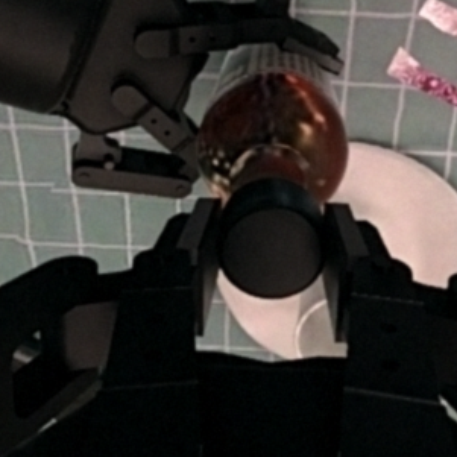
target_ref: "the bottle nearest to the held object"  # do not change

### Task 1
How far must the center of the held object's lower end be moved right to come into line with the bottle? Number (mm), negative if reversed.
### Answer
-0.5
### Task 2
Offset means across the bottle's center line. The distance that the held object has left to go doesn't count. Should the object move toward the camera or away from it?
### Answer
away
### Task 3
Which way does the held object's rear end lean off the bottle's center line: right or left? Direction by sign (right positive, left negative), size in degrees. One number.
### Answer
0
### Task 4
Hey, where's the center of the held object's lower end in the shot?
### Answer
[271, 224]
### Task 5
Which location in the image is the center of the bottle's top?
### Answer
[270, 204]
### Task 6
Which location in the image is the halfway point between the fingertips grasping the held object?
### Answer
[271, 240]
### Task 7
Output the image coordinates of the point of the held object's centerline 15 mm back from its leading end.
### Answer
[271, 251]
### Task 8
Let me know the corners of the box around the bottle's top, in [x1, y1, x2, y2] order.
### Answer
[233, 170, 308, 236]
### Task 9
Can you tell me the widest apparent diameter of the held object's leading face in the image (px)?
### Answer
103 px
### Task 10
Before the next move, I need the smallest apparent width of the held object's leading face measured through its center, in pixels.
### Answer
92 px
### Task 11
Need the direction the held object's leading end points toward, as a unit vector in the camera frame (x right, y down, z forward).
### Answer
[0.02, -0.30, 0.95]
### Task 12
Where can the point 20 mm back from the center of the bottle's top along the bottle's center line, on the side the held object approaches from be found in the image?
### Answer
[269, 237]
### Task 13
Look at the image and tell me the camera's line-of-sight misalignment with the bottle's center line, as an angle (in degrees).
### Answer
30°
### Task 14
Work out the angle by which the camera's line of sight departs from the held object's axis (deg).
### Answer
28°
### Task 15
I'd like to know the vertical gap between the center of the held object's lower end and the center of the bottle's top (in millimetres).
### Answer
20.6 mm
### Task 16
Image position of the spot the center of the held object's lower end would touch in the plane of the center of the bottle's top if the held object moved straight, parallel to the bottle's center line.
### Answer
[272, 191]
